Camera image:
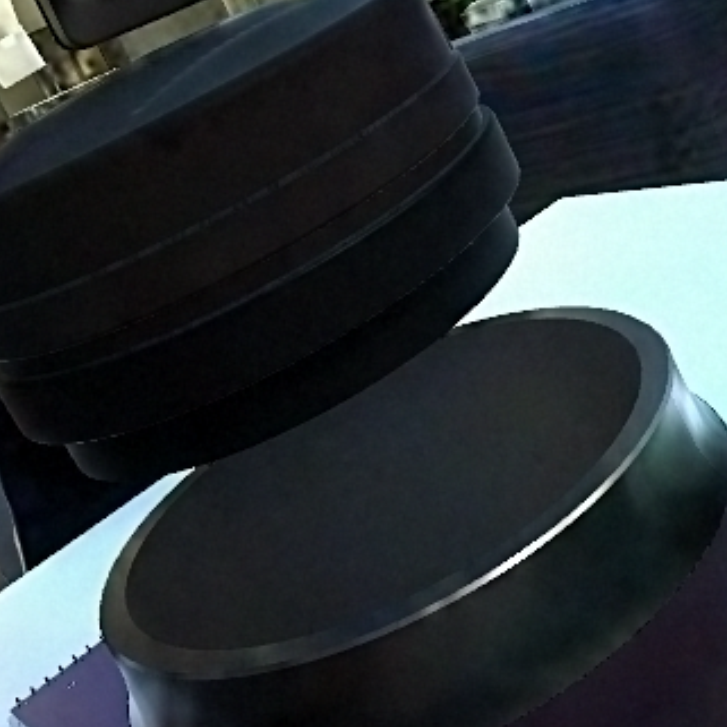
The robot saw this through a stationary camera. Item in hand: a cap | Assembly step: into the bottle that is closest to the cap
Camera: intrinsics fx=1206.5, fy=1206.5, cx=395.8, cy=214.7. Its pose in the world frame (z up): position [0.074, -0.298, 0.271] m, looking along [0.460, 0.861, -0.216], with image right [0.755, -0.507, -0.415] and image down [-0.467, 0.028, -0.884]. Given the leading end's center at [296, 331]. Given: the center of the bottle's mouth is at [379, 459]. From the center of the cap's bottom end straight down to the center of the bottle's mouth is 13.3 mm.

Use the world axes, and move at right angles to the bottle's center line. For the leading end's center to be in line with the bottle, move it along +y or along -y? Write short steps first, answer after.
Move right ≈ 2.3 mm, along [0.93, -0.37, 0.00]
Move farther from the camera ≈ -23.4 mm, along [0.37, 0.93, 0.00]
y: 2.3 × -0.37 + -23.4 × 0.93 = -22.6 mm
Final answer: -y
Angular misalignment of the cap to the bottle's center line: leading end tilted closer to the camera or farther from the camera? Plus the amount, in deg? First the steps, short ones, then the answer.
If it were straight, the cap would be seen about 75° from end-on
It's seen about 74° from end-on
Its tail end leans 75 - 74 = 1° closer to the camera, so its leading end points farther from the camera
Final answer: 1 degree farther
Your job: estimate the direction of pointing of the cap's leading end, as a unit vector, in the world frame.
[0.03, 0.00, -1.00]
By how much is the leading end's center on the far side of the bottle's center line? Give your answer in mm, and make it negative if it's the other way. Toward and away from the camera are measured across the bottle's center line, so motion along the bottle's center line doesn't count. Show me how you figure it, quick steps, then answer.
Leading end at [296, 331], bottle at [379, 459]
Gap along the axis ≈ 13.3 mm
Pushed straight in, it lands at [336, 411]
Its miss has a component of 62.1 px farther from the camera
Scale that way ≈ 2.66 px/mm
Offset = 62.1 / 2.66 = 23.3 mm
Final answer: 23.3
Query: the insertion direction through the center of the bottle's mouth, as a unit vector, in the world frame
[0.00, 0.00, -1.00]
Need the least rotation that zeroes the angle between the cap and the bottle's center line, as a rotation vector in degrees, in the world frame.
[0, 2, 0]
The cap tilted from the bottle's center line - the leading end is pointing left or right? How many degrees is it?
2 degrees right
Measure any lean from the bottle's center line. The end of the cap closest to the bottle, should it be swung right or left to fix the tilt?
It should be swung left.
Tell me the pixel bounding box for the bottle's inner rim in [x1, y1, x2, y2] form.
[126, 318, 640, 651]
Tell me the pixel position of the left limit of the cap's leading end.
[76, 450]
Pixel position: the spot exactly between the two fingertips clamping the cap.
[138, 26]
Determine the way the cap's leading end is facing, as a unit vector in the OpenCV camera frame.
[0.44, 0.87, 0.23]
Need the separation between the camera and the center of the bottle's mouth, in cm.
15.5 cm
